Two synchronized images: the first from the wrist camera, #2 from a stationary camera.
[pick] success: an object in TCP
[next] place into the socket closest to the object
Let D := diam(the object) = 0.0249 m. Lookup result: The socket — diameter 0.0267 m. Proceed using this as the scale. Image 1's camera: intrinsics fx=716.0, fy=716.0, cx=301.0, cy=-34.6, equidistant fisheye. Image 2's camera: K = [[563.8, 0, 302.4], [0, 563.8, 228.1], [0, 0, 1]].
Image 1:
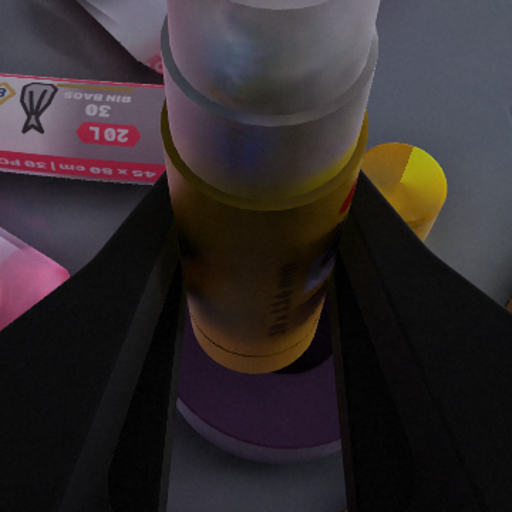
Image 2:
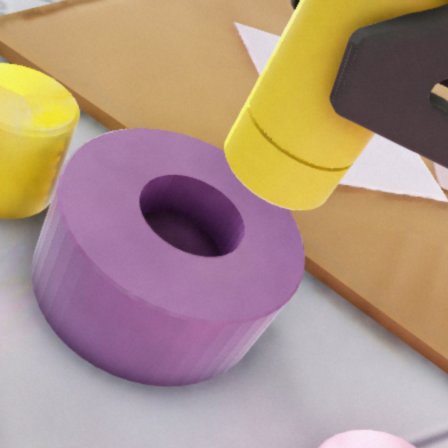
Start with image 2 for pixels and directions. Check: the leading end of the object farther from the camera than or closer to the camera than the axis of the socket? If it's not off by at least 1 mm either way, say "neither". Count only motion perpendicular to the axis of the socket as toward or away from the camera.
closer
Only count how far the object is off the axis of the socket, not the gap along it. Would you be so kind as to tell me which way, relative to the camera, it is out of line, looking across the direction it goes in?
Toward the camera
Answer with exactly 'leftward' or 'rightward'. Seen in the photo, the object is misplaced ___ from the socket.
rightward
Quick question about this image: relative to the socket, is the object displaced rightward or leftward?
It's displaced rightward.
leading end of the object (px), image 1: (254, 315)
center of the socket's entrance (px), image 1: (286, 320)
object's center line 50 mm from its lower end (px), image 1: (261, 191)
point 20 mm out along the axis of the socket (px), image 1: (293, 289)
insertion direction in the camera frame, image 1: [-0.08, 0.73, 0.68]
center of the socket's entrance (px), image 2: (194, 213)
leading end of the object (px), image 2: (276, 169)
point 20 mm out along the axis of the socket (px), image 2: (228, 153)
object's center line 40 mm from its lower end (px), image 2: (380, 6)
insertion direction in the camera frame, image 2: [-0.49, 0.65, 0.59]
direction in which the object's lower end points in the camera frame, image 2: [-0.48, 0.64, 0.60]
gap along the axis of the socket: 25 mm
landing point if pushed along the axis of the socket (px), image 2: (229, 242)
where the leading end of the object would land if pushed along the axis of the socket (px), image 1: (251, 349)
